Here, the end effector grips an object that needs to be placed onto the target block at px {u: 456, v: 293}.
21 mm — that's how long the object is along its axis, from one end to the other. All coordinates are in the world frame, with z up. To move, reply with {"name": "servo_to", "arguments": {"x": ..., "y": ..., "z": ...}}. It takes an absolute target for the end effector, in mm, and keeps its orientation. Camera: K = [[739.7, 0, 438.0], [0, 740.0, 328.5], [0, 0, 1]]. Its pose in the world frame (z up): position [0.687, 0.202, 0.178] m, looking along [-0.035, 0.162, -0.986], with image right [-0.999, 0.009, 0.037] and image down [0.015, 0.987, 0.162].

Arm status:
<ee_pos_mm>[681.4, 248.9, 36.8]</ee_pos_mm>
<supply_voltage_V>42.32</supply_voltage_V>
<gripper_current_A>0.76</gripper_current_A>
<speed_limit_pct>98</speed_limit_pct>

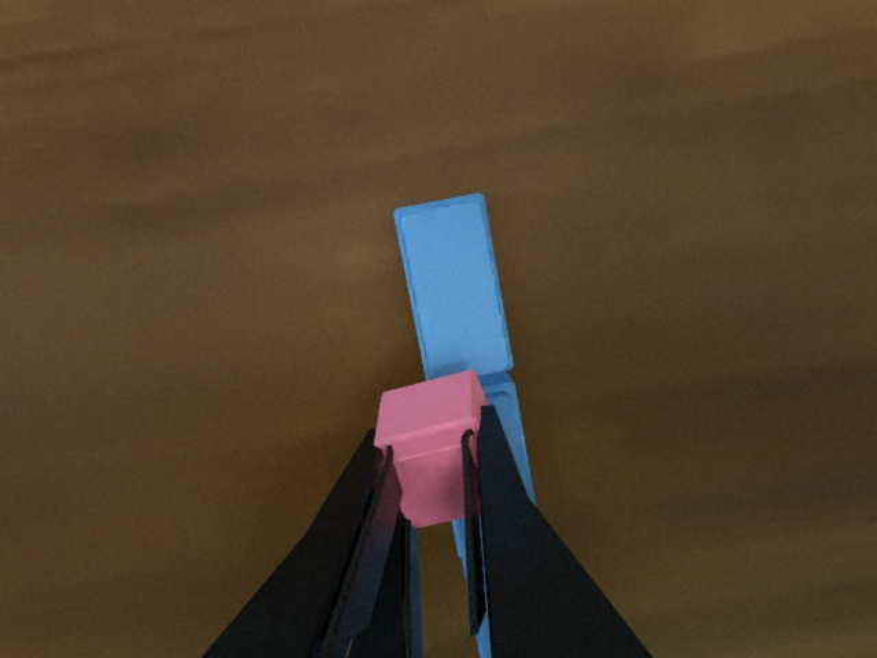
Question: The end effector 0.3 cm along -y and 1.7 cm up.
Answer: {"name": "servo_to", "arguments": {"x": 681.4, "y": 245.9, "z": 53.8}}

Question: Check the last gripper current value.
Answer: 0.76 A

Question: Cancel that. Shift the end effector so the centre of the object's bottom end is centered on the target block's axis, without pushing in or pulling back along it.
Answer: {"name": "servo_to", "arguments": {"x": 677.9, "y": 224.2, "z": 36.8}}
